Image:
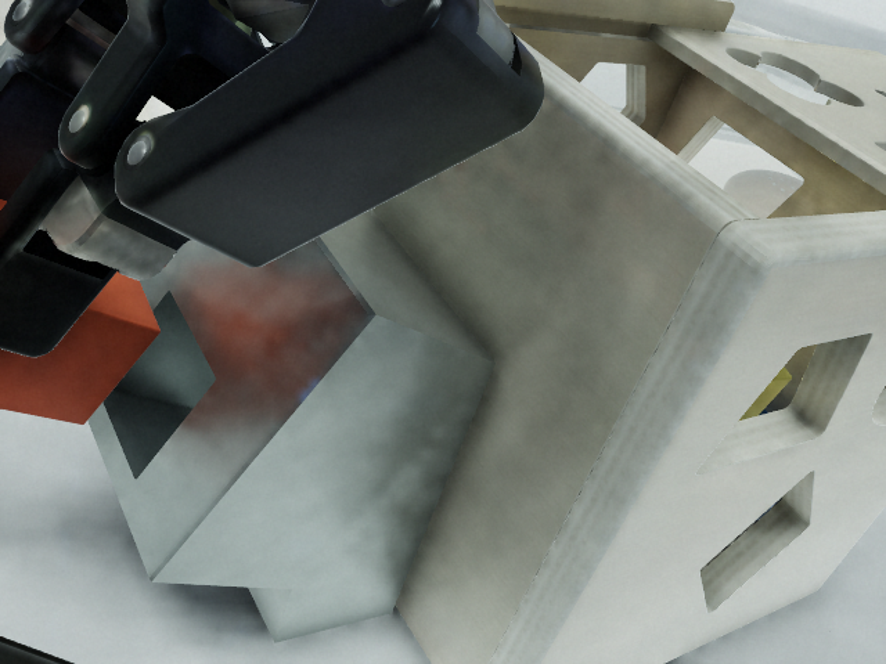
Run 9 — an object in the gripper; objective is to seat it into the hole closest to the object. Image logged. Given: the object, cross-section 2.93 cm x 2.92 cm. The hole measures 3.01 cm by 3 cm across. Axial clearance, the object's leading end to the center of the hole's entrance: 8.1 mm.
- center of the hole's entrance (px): (152, 382)
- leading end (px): (105, 333)
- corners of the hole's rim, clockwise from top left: (169, 289), (216, 379), (135, 480), (96, 385)
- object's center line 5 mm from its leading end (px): (85, 327)
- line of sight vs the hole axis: 55°
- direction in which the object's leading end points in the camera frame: [0.59, 0.25, 0.77]
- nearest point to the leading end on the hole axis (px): (120, 374)
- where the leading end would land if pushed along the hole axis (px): (136, 342)
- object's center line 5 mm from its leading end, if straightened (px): (84, 327)
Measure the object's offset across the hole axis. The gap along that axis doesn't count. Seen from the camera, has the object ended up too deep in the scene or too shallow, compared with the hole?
Too deep
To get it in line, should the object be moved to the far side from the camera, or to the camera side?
To the camera side, 10 mm.
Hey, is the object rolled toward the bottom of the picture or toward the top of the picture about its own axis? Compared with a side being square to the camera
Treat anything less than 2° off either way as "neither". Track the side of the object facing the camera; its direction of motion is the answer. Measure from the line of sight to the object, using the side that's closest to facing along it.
down
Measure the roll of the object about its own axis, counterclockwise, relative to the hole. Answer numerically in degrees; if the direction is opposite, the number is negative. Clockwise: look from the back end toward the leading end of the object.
-3
